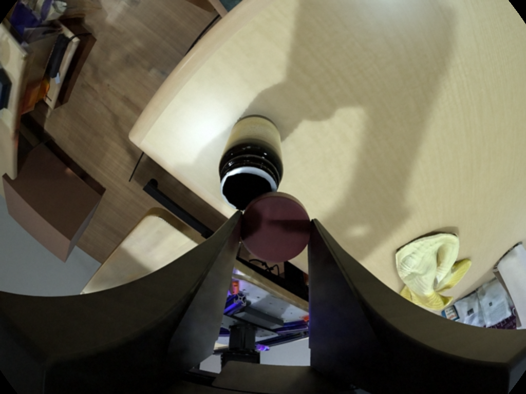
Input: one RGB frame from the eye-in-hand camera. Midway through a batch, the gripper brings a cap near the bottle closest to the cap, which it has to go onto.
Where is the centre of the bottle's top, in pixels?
x=248, y=191

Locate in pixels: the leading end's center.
x=275, y=224

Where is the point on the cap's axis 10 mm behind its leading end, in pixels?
x=275, y=230

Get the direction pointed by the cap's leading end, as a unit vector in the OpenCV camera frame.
[0.05, -0.21, 0.98]

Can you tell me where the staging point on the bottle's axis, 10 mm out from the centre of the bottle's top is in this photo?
x=246, y=202

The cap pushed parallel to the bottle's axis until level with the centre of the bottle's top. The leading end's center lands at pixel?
x=274, y=205

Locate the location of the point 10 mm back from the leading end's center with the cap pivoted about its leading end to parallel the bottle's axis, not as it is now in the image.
x=275, y=237

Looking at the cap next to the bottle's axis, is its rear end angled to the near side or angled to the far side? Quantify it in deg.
near side, 27 degrees

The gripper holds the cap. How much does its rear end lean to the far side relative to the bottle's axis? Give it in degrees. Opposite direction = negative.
-27

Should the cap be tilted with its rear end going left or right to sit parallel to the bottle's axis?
right

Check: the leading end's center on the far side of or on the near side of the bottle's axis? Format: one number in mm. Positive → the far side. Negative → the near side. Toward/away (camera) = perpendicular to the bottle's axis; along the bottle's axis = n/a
10.3
